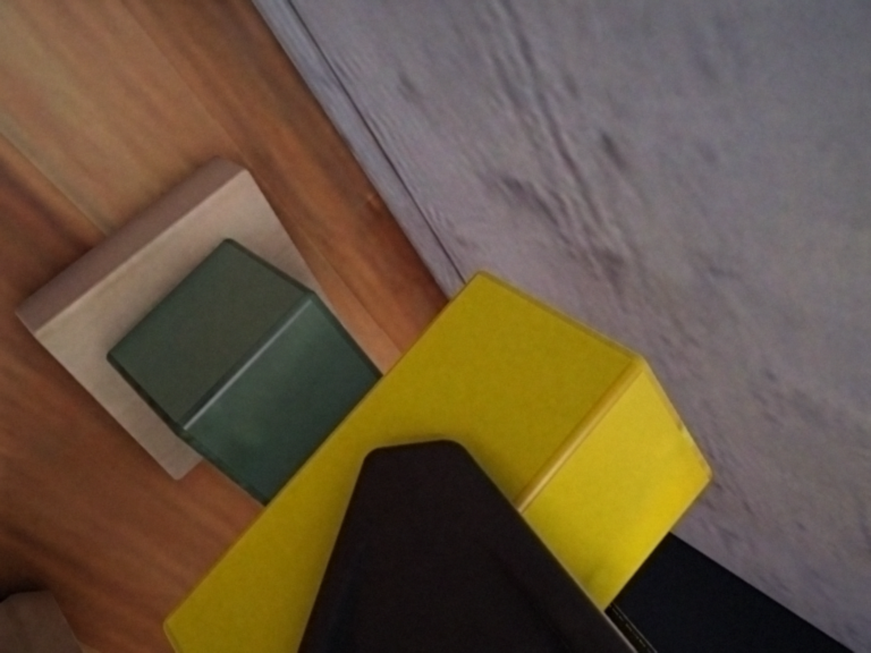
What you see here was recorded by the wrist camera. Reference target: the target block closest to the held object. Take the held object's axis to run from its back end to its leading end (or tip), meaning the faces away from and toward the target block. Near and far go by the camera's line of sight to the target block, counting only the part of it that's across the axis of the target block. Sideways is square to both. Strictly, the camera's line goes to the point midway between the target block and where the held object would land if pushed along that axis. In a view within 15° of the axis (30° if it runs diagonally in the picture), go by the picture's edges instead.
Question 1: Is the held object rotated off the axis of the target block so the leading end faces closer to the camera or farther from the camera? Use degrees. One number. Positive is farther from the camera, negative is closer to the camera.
1
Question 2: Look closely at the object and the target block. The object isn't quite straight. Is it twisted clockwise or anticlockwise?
anticlockwise
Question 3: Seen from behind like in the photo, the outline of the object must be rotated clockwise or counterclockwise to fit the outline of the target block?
clockwise
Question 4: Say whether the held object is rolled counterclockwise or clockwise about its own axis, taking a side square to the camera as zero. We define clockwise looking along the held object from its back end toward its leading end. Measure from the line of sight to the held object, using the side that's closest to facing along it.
counterclockwise
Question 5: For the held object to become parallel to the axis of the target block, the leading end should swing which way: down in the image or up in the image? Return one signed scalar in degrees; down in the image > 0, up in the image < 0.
3
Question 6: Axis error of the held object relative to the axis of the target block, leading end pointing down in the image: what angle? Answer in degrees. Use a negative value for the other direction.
-3
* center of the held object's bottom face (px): (383,486)
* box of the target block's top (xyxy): [171, 287, 405, 528]
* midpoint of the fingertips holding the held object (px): (474,500)
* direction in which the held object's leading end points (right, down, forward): [-0.58, -0.38, 0.72]
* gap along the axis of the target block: 22.9 mm
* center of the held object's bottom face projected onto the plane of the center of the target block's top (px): (299,414)
